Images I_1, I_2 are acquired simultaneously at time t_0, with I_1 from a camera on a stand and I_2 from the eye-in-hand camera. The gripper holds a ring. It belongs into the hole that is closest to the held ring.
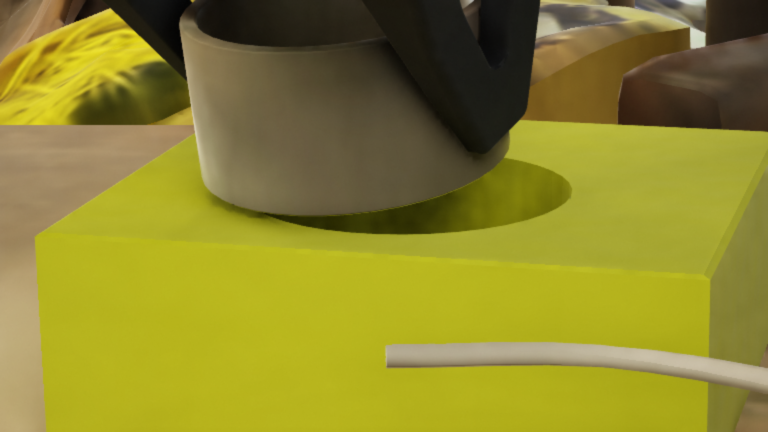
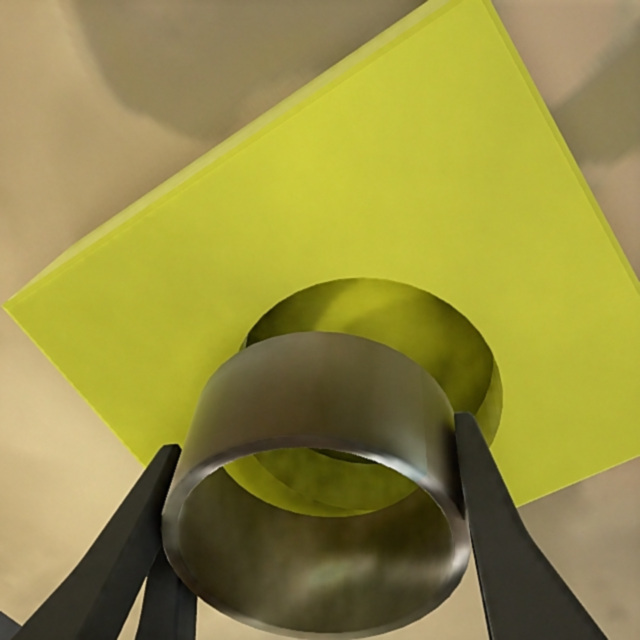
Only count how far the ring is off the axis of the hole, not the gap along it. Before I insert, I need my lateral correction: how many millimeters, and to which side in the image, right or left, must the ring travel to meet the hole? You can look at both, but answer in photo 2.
7.4 mm, right
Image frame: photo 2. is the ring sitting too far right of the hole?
no
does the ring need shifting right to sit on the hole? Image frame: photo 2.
yes
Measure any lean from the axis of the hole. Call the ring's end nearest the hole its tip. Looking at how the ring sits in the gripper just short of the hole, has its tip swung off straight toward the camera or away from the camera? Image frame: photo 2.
Its tip has swung 8° toward the camera.
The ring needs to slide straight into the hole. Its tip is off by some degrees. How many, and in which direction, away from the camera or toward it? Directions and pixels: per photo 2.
8 degrees, toward the camera.
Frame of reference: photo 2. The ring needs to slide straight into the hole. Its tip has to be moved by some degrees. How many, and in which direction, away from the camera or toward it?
8 degrees, away from the camera.
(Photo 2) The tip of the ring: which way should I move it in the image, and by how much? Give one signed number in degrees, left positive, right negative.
-2°
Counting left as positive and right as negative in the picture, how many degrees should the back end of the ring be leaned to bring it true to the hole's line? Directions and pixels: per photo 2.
2°
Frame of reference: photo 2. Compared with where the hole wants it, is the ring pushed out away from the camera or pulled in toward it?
Pushed out
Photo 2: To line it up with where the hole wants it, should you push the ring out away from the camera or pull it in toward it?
Pull in
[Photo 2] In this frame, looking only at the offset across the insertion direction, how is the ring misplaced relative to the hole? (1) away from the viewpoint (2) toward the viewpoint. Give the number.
1
